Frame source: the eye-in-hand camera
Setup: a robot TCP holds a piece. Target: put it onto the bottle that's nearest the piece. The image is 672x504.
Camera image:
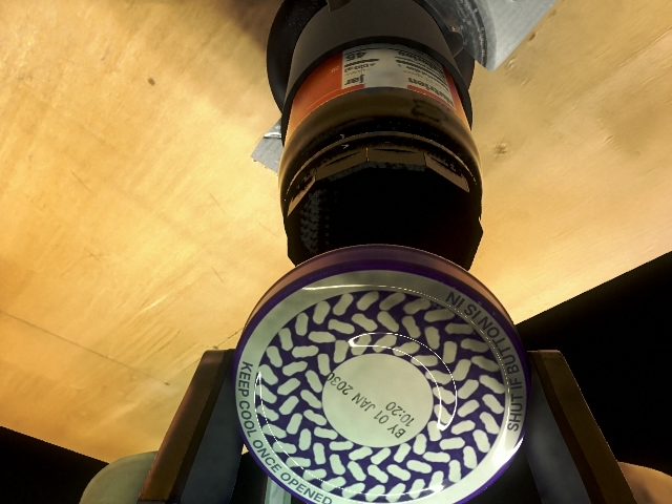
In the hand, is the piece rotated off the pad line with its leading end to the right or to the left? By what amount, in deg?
0°
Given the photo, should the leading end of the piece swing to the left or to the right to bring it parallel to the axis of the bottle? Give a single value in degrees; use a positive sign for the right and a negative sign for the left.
-1
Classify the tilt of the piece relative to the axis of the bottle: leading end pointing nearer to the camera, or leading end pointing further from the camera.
Further
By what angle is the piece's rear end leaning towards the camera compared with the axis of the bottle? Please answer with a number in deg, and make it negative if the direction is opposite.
+26
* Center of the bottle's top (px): [382, 244]
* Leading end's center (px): [377, 380]
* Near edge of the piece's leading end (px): [371, 243]
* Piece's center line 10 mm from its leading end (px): [377, 406]
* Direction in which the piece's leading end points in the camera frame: [0.08, -0.30, 0.95]
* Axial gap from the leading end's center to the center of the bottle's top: 47 mm
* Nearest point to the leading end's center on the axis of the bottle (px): [389, 379]
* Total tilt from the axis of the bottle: 26°
